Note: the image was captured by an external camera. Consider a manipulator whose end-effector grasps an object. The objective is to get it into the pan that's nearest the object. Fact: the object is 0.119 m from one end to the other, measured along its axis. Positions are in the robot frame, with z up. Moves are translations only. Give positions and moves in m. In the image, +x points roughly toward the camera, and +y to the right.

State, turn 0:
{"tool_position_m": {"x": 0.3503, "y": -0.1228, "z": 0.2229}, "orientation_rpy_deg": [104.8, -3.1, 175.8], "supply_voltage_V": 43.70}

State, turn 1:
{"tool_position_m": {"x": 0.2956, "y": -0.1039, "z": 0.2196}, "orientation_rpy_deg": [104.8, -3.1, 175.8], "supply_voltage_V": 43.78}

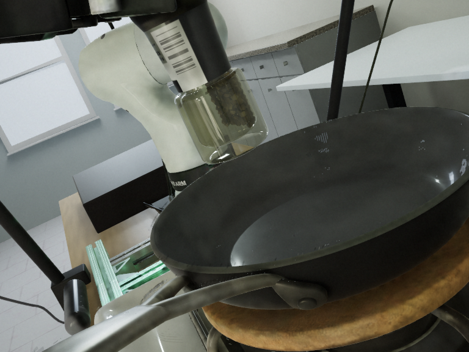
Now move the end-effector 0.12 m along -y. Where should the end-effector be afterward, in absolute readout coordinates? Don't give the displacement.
{"x": 0.2956, "y": -0.2239, "z": 0.2196}

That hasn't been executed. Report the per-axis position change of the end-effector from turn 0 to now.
{"x": -0.0547, "y": 0.0189, "z": -0.0033}
